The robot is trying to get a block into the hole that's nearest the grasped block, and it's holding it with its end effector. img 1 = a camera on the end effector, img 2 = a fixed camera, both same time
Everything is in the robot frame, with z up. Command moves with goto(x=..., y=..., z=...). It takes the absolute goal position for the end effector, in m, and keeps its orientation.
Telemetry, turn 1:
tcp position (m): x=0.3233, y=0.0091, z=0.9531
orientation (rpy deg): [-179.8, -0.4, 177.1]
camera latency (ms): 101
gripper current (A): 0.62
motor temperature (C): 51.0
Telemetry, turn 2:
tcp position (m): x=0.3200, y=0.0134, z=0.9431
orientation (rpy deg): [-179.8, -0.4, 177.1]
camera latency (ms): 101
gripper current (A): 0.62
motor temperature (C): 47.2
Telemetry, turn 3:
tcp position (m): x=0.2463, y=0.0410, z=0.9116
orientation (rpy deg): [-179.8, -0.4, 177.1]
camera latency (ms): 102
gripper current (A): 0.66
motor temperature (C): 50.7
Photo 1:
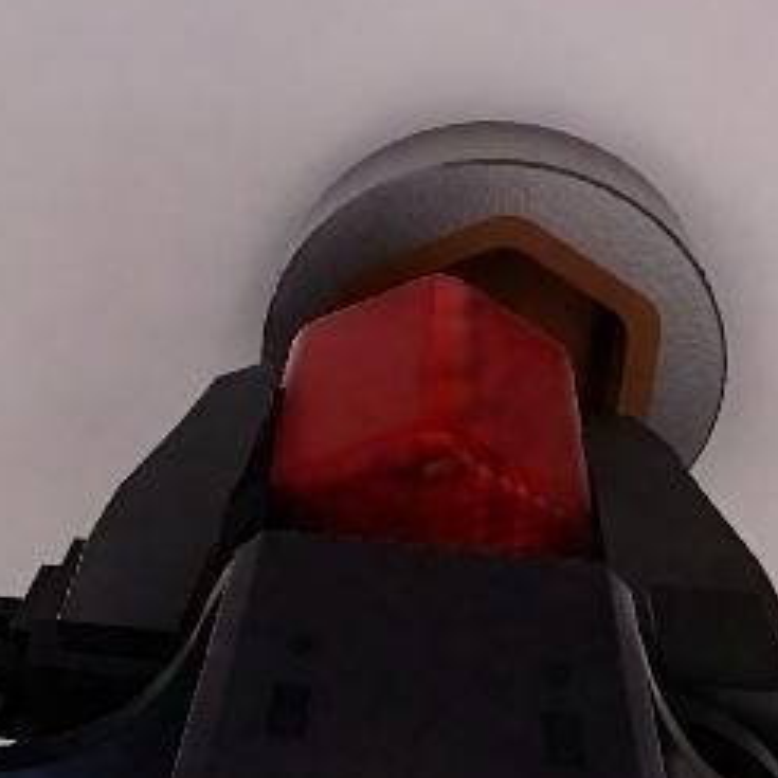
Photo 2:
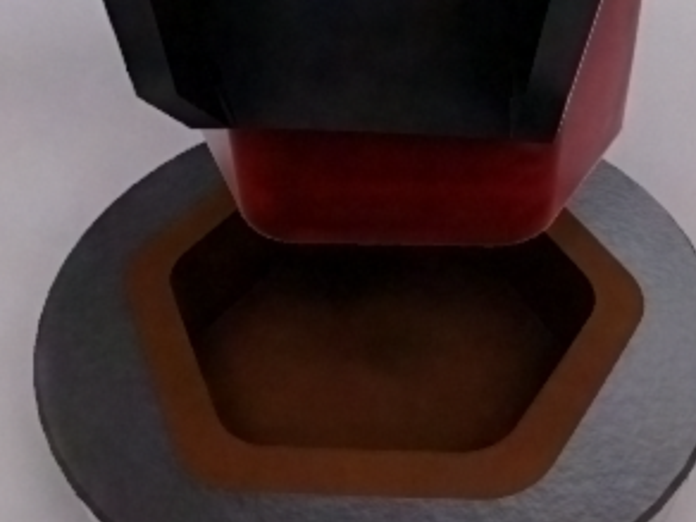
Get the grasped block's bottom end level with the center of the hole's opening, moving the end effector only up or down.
goto(x=0.2463, y=0.0410, z=0.8980)

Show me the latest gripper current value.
0.66 A

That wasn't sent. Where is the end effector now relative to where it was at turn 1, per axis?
x=-0.0770, y=0.0319, z=-0.0415

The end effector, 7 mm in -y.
goto(x=0.2463, y=0.0340, z=0.9116)
